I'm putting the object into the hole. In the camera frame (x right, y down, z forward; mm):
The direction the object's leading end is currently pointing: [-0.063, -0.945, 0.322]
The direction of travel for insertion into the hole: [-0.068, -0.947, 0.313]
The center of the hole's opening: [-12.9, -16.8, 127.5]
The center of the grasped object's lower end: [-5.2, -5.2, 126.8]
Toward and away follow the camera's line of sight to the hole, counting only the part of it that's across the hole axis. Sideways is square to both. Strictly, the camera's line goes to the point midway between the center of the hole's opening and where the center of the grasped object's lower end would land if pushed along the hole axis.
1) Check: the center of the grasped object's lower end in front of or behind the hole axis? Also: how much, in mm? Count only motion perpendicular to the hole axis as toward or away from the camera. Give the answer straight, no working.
2.6 mm behind

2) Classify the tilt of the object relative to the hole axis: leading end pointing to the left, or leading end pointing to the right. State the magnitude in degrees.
0.4° right

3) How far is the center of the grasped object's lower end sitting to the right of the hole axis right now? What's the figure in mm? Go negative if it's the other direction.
7.1
